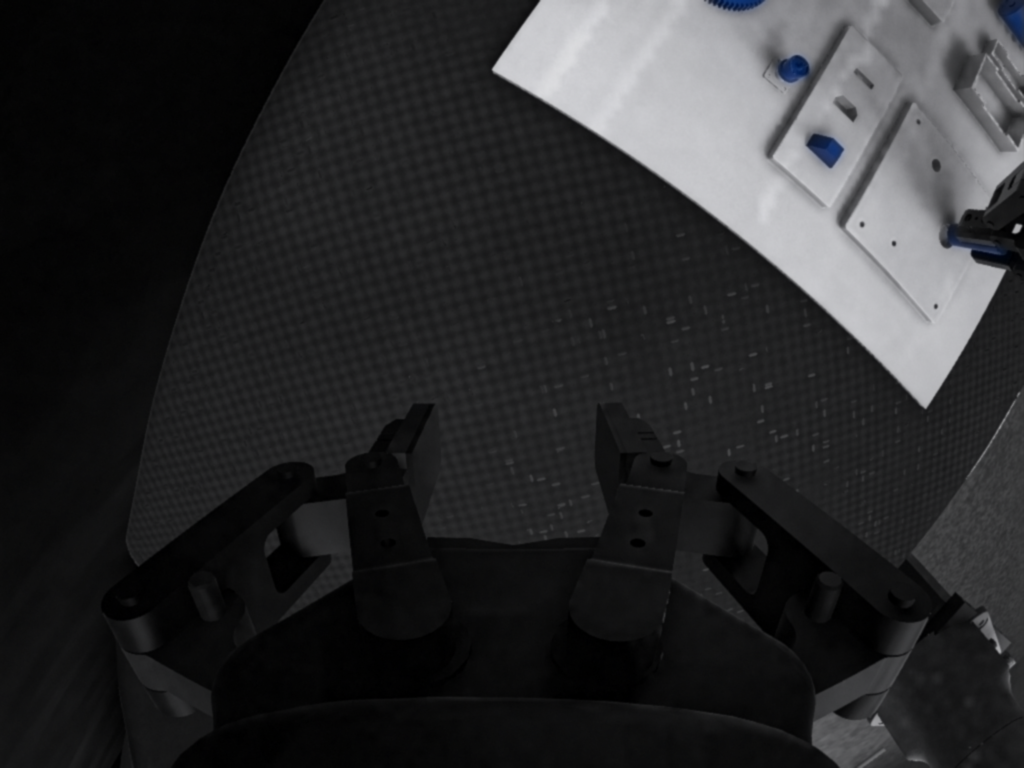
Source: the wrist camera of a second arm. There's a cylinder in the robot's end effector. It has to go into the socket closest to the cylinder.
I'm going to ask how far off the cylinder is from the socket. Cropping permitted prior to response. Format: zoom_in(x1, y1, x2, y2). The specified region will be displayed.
zoom_in(900, 180, 1000, 280)
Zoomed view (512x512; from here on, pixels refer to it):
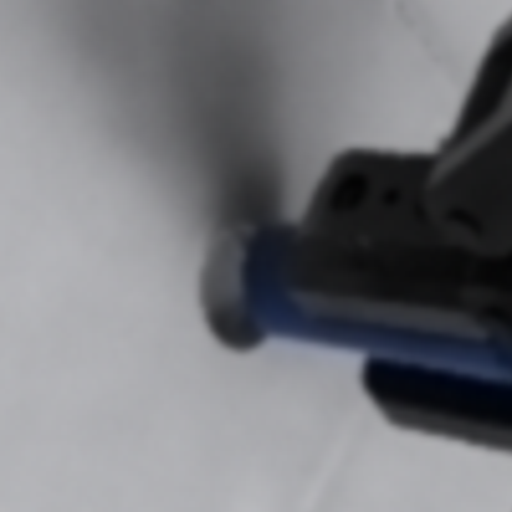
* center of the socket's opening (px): (242, 287)
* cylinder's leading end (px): (277, 278)
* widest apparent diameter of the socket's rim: 125 px
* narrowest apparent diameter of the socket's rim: 81 px
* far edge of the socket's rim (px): (282, 293)
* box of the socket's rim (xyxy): [201, 225, 282, 350]
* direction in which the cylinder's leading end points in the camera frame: [0.03, -0.32, 0.95]
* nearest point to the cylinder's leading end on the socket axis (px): (260, 290)
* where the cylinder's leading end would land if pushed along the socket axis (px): (258, 276)
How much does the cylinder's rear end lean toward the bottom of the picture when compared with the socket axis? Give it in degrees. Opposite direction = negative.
0
